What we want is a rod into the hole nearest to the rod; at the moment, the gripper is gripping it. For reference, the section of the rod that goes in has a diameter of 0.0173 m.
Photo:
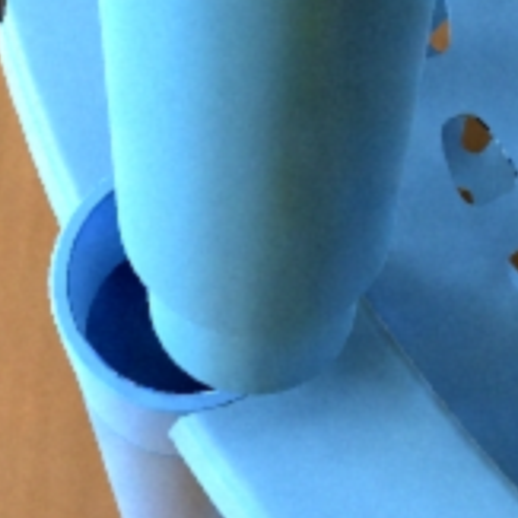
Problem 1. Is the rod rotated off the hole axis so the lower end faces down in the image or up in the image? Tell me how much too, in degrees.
11° down

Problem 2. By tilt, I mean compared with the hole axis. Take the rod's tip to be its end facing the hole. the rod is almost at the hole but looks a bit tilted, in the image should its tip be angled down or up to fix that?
its tip should be angled up.

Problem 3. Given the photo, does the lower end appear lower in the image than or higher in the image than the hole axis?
lower

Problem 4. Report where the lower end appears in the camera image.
[252, 299]

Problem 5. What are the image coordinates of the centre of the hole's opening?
[183, 279]

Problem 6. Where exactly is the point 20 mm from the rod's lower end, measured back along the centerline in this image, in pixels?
[256, 199]

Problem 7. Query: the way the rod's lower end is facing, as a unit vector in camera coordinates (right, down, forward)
[0.04, 0.50, 0.87]

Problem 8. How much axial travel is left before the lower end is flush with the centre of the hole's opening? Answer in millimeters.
Unclear when looking along the axis: probably 0 to 11 mm. A side view would help.

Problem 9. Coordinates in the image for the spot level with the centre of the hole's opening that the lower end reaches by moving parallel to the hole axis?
[251, 309]
